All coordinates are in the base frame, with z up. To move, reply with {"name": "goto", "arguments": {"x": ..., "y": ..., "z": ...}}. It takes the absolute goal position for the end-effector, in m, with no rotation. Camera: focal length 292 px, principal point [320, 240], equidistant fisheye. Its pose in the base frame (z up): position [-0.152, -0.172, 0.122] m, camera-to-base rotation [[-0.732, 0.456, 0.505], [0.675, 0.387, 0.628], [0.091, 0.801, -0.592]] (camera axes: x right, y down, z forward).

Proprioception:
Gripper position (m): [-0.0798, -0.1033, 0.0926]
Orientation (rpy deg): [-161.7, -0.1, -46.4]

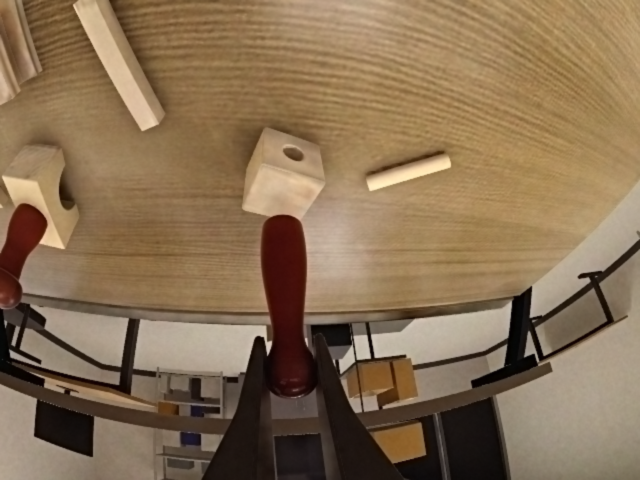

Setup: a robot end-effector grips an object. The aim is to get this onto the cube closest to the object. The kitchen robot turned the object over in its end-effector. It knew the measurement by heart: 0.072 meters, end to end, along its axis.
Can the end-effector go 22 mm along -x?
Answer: {"name": "goto", "arguments": {"x": -0.1018, "y": -0.1033, "z": 0.0926}}
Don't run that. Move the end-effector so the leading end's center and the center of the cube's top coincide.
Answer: {"name": "goto", "arguments": {"x": -0.0855, "y": -0.1084, "z": 0.0821}}
